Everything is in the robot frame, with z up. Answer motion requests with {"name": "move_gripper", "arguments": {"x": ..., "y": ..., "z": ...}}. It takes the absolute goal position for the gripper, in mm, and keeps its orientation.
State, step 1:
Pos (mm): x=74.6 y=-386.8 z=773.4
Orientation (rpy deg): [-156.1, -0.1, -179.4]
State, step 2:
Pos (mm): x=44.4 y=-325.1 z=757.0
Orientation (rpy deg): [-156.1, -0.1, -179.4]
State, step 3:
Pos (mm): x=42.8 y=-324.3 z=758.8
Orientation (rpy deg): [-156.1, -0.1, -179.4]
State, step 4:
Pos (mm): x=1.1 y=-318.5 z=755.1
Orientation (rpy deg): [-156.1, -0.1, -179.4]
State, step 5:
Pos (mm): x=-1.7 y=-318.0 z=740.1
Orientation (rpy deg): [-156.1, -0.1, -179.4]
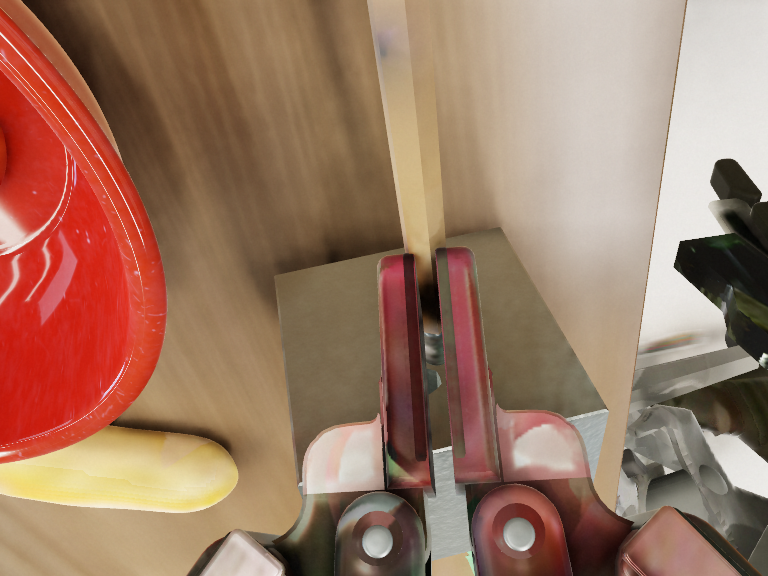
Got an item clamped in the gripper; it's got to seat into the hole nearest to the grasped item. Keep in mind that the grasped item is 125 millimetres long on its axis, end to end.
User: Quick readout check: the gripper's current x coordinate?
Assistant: -1.7 mm
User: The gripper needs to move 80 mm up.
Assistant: {"name": "move_gripper", "arguments": {"x": -1.7, "y": -318.0, "z": 820.1}}
